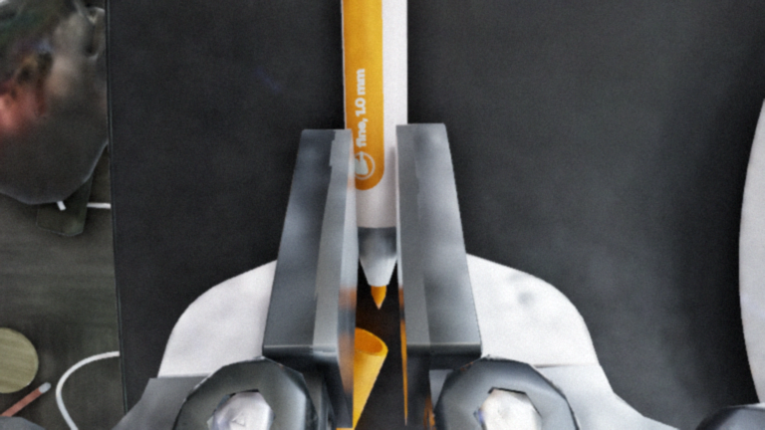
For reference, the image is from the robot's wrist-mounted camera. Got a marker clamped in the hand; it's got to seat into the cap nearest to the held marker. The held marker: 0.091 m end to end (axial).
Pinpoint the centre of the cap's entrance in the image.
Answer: (362, 340)
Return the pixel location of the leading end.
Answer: (378, 309)
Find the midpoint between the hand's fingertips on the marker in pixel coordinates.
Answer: (376, 177)
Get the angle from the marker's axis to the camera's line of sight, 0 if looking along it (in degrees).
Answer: 68.7 deg
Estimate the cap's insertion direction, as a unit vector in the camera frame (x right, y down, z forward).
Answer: [-0.38, 0.92, 0.14]
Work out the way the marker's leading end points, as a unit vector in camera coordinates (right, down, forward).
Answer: [0.02, 0.99, 0.17]
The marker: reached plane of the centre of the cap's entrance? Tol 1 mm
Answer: no
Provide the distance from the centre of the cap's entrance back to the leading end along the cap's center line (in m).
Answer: 0.008 m
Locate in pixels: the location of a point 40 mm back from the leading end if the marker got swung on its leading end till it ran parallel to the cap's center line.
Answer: (468, 97)
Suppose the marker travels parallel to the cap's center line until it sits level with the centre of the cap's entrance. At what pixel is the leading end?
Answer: (362, 348)
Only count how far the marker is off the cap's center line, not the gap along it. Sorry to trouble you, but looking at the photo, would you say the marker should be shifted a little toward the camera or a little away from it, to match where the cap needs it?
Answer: away
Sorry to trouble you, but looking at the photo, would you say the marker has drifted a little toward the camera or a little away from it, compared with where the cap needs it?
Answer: toward
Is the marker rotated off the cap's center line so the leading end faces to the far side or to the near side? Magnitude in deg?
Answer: far side, 4.2 deg
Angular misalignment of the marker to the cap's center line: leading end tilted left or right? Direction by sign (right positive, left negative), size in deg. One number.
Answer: 22.6
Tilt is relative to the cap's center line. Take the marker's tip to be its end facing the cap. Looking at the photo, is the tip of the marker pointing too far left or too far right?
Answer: It's pointing too far right.
